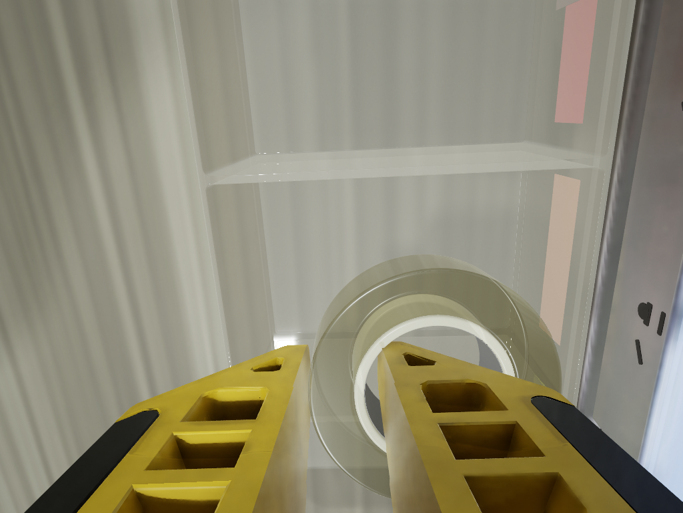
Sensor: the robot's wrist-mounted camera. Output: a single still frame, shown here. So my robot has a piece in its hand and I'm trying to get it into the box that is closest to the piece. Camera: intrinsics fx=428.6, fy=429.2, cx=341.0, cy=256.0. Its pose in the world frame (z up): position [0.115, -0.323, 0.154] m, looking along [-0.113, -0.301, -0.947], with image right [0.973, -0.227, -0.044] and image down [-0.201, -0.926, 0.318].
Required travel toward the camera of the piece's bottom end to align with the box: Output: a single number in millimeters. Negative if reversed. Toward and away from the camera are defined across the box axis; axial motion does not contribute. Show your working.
Leading end at (420, 359), box at (400, 307)
Gap along the axis ≈ 7.5 mm
Pushed straight in, it lands at (416, 344)
Its miss has a component of 39.1 px away from the camera
Scale that way ≈ 3.42 px/mm
Offset = 39.1 / 3.42 = 11.4 mm
=> 11.4

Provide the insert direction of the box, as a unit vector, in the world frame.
[0.00, 0.00, -1.00]

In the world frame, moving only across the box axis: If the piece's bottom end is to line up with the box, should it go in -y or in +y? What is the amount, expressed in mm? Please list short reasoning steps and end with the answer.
Move right ≈ -1.9 mm, along [1.00, 0.01, 0.00]
Move away from the camera ≈ -11.4 mm, along [0.01, -1.00, 0.00]
y: -1.9 × 0.01 + -11.4 × -1.0 = 11.4 mm
=> +y, 11.4 mm

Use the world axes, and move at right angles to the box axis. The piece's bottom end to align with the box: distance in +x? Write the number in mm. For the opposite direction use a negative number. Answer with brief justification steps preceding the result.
Move right ≈ -1.9 mm, along [1.00, 0.01, 0.00]
Move away from the camera ≈ -11.4 mm, along [0.01, -1.00, 0.00]
x: -1.9 × 1.0 + -11.4 × 0.01 = -2.0 mm
=> -2.0

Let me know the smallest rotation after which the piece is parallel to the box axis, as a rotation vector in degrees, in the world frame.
[7, -4, 0]

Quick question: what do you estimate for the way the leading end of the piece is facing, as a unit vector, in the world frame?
[-0.08, -0.13, -0.99]

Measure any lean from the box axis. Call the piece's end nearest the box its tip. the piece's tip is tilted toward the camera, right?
no

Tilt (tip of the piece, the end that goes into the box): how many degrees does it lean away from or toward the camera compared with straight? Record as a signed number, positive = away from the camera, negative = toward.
7°
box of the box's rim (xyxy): [203, 165, 606, 418]
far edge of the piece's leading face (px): (441, 453)
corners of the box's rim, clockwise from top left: (203, 184), (606, 165), (571, 413), (239, 418)
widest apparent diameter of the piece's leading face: 215 px
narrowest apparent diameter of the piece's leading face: 200 px
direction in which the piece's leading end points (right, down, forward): [0.00, -0.18, 0.98]
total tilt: 9°
